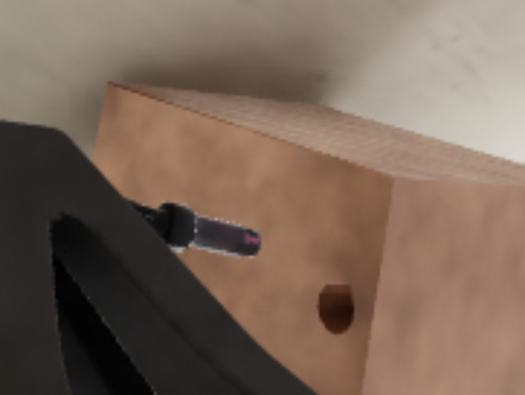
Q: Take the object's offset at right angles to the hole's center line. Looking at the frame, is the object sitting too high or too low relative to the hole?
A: Too high
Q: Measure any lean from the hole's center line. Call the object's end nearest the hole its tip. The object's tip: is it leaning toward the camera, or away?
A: toward
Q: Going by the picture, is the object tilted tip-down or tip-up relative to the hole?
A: tip-down
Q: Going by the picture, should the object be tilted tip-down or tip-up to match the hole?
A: tip-up
